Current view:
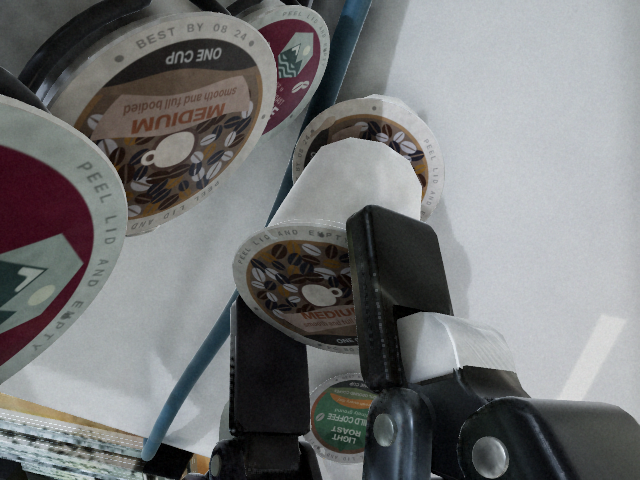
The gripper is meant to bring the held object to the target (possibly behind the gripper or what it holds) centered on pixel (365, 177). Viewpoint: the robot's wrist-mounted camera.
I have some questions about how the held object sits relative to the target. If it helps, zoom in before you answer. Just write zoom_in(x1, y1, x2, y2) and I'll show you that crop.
zoom_in(230, 10, 560, 340)
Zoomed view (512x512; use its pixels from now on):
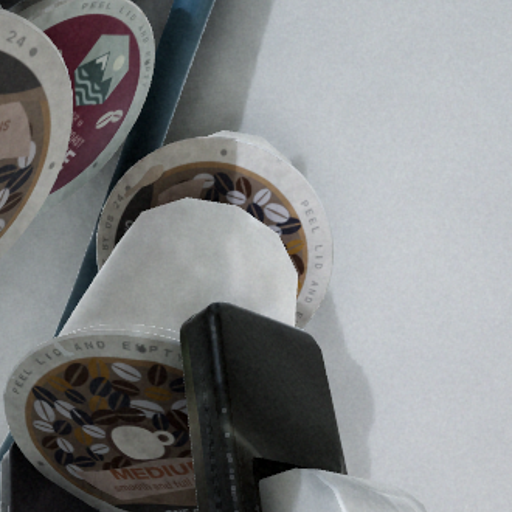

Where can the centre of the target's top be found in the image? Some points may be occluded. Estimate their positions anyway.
(210, 259)

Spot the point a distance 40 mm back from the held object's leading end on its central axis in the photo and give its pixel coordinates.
(156, 423)

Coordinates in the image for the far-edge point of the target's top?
(177, 359)

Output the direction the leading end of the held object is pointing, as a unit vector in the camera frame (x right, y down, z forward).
[0.26, -0.70, 0.67]

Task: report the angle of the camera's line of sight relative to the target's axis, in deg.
21 deg

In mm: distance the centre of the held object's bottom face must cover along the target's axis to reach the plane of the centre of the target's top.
8 mm

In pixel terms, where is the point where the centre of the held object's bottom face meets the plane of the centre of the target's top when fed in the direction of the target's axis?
(210, 259)

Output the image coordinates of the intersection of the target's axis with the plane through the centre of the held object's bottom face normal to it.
(205, 273)

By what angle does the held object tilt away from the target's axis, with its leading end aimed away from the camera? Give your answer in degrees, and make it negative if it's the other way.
-19
